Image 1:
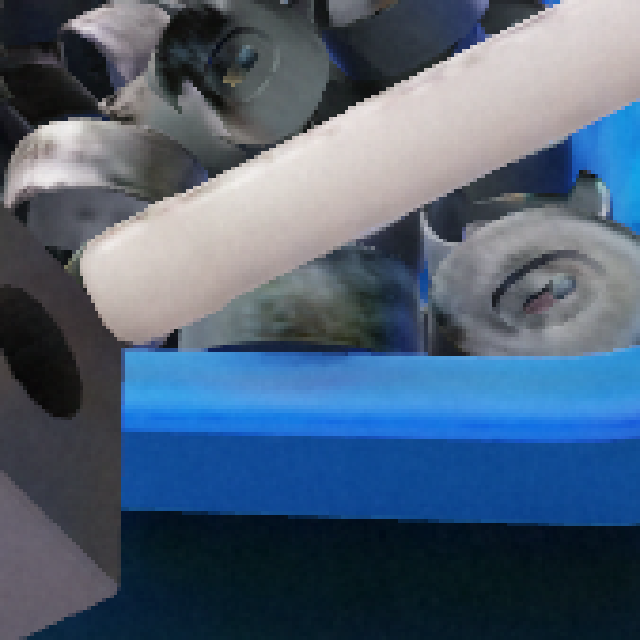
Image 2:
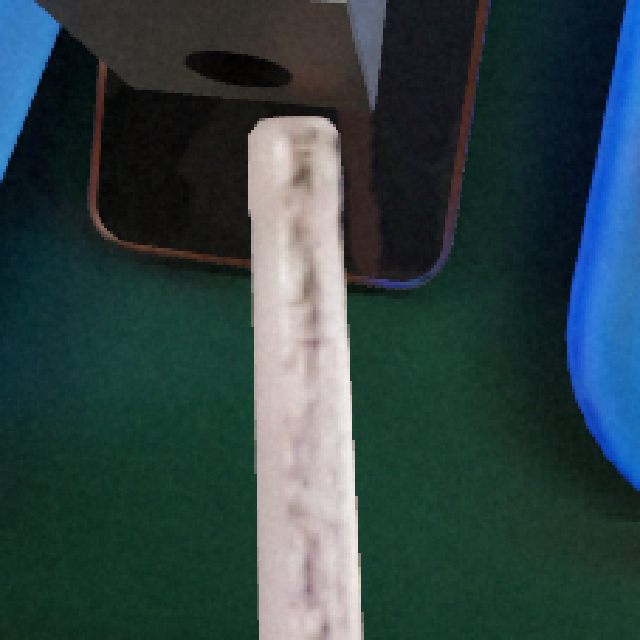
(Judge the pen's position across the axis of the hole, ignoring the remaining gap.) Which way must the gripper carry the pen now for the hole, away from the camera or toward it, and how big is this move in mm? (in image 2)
Toward the camera, 1.0 mm.
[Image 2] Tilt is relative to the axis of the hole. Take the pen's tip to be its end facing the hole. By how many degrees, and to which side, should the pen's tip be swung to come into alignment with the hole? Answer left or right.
11 degrees, right
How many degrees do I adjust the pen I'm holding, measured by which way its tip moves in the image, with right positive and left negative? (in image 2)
11°
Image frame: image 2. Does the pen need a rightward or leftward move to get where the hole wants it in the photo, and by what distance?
Leftward, 6.2 mm
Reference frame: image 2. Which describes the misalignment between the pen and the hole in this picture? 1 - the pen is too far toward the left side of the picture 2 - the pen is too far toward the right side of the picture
2
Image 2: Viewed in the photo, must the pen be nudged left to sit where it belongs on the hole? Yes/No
Yes
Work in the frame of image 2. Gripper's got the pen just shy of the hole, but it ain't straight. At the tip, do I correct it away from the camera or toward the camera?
Away
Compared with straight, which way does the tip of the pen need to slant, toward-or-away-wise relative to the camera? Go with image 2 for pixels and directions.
Away from the camera
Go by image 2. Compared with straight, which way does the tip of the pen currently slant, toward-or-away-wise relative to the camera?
Toward the camera
